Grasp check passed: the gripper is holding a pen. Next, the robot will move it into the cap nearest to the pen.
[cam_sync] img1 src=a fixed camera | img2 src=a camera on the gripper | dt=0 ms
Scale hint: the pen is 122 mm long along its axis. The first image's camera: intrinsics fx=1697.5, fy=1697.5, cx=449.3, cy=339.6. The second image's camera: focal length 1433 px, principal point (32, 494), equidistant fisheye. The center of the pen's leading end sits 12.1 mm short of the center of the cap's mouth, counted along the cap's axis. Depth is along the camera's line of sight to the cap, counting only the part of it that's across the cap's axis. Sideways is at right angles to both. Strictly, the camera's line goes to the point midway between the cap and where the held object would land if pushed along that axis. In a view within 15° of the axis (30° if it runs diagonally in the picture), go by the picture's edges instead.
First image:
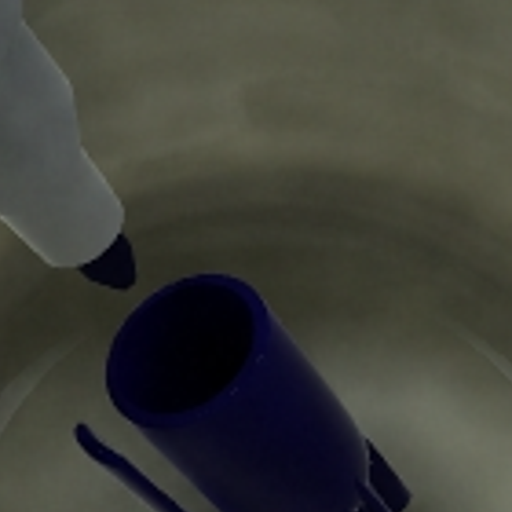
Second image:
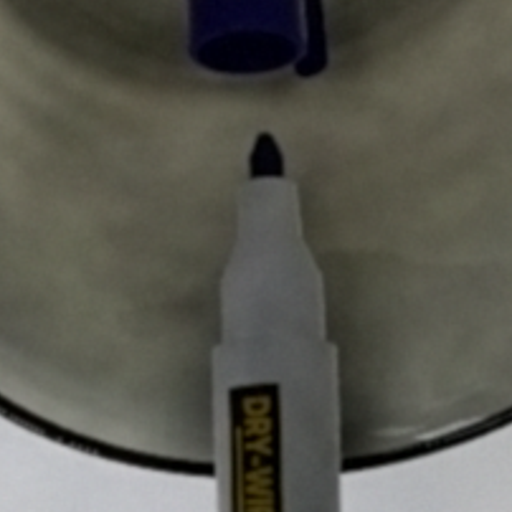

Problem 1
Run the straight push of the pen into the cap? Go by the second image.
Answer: Yes. It's lined up and straight, so slide it straight in.
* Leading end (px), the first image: (128, 283)
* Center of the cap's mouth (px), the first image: (184, 347)
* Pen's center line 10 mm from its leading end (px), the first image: (64, 209)
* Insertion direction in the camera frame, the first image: [0.34, 0.52, 0.78]
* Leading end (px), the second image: (264, 131)
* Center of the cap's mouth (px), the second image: (247, 52)
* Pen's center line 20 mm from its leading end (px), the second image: (271, 282)
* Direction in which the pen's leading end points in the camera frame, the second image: [0.00, -0.99, 0.13]
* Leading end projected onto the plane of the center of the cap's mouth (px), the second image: (259, 46)
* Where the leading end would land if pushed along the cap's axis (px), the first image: (198, 361)
